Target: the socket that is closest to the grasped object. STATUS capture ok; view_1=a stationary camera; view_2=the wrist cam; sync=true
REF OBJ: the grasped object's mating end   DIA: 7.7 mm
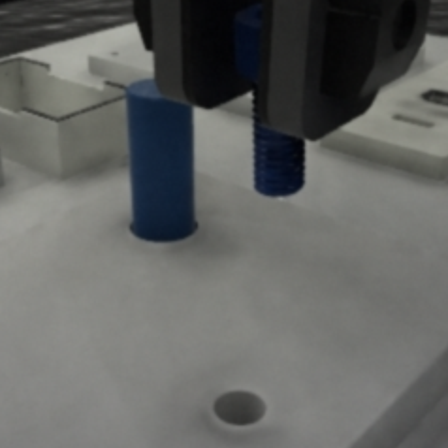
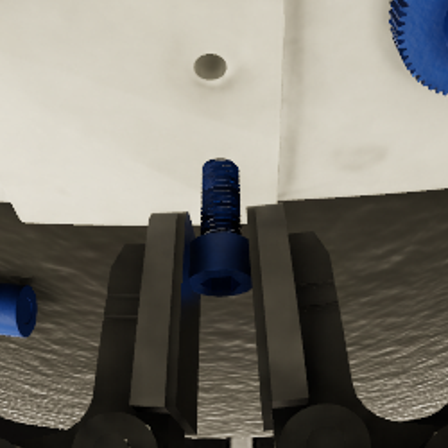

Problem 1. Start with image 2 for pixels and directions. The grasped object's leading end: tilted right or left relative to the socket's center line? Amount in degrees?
0 degrees
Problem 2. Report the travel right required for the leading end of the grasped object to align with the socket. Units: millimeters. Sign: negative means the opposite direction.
-3
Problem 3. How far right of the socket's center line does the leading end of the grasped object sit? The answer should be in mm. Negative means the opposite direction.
3
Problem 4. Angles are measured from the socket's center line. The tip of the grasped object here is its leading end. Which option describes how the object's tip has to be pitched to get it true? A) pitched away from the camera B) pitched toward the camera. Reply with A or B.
A
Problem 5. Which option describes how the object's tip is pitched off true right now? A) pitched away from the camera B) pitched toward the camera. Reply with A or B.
B
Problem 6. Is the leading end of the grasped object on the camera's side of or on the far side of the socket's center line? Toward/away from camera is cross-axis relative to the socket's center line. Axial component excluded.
camera's side
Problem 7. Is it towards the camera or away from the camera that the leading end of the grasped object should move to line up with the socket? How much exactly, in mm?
5 mm away
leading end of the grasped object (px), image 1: (279, 186)
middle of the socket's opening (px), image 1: (240, 406)
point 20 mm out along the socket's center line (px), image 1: (241, 312)
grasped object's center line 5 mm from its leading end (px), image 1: (279, 156)
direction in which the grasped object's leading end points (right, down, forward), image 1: [0.04, 0.85, 0.53]
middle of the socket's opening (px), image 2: (210, 67)
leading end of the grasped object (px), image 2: (220, 168)
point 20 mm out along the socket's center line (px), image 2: (208, 115)
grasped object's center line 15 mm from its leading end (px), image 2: (220, 230)
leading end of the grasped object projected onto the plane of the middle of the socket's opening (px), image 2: (220, 53)
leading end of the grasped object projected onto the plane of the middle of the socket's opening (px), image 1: (270, 400)
